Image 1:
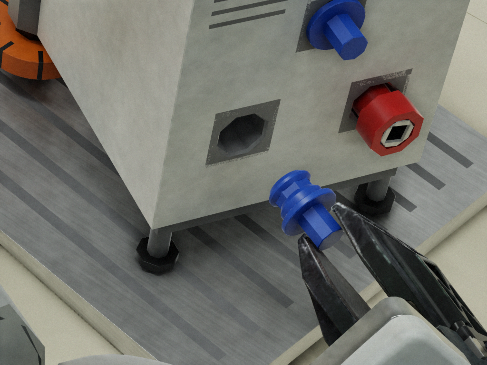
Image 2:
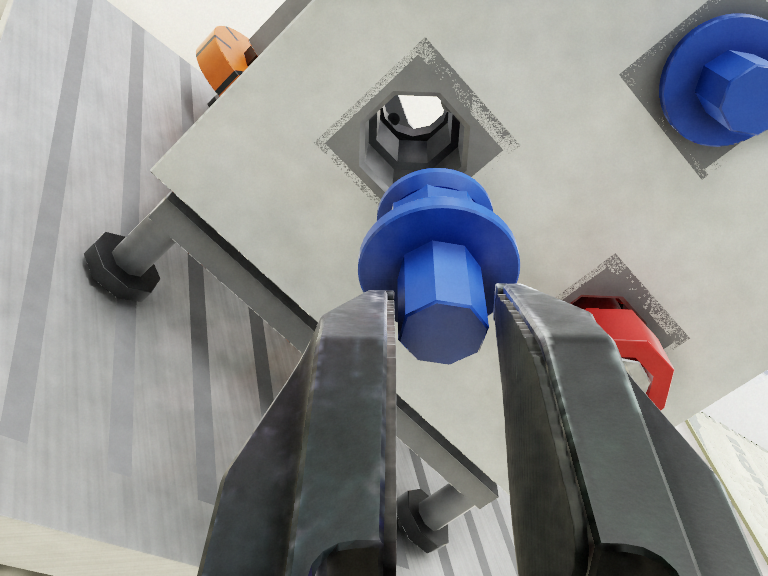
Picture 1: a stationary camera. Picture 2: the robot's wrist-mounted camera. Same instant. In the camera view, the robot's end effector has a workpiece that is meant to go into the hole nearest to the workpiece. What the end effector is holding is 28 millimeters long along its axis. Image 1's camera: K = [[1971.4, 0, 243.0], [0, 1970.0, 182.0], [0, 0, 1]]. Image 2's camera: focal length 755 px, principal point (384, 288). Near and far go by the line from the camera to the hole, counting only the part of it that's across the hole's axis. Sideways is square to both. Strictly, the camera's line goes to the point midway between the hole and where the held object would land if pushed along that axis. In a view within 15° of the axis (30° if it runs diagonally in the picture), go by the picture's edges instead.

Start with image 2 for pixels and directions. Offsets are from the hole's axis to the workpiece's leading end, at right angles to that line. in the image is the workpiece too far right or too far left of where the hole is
too far right
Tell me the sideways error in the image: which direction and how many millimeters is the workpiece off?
Right, 3 mm
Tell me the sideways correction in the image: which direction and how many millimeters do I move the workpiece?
Left, 3 mm
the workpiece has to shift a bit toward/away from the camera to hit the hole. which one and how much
toward, 2 mm
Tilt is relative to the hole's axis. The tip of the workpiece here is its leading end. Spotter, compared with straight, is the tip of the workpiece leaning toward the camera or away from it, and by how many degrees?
Toward the camera, 13°
